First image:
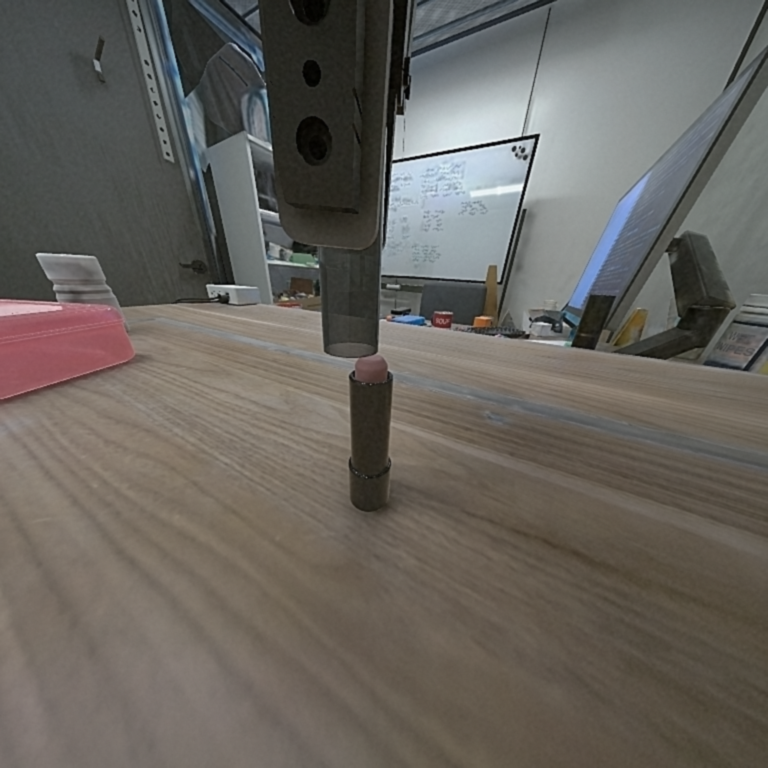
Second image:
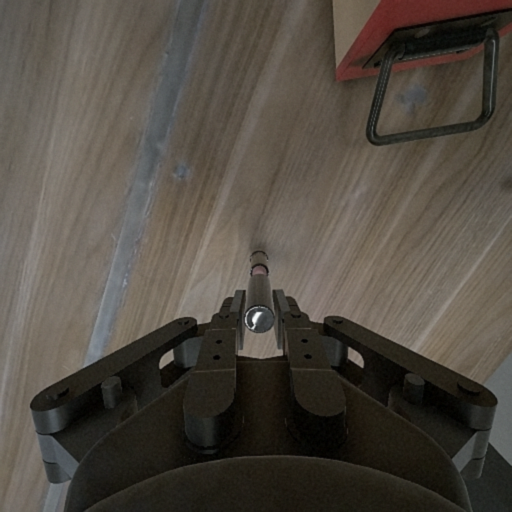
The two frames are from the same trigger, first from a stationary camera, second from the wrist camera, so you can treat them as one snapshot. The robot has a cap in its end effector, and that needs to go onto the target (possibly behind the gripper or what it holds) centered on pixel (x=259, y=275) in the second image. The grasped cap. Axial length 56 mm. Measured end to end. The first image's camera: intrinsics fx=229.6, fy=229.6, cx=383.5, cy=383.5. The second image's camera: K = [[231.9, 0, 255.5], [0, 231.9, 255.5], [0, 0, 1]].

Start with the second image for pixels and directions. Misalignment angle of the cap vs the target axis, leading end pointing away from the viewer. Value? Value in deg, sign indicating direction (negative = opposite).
1

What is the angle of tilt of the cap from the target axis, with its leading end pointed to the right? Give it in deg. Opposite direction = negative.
1

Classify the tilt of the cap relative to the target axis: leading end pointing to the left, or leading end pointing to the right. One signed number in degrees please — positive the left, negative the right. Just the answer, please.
-1

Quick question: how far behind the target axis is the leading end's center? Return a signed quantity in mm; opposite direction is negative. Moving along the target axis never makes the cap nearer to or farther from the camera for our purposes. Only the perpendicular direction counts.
7

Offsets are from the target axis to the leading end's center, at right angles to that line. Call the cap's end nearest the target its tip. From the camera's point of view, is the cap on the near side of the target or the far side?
The far side.
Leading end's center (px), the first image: x=351, y=349
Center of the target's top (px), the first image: x=371, y=356
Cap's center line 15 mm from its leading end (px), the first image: x=350, y=303
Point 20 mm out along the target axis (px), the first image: x=372, y=295
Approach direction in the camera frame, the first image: [-0.04, 0.90, 0.43]
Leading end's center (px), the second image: x=259, y=284
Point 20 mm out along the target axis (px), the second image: x=259, y=284
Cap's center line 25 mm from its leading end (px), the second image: x=259, y=297
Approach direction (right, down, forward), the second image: [0.00, -0.25, 0.97]
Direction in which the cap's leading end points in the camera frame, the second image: [0.02, -0.24, 0.97]
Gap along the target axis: 2 mm
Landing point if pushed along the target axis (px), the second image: x=259, y=283
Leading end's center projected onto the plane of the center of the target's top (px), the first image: x=351, y=355
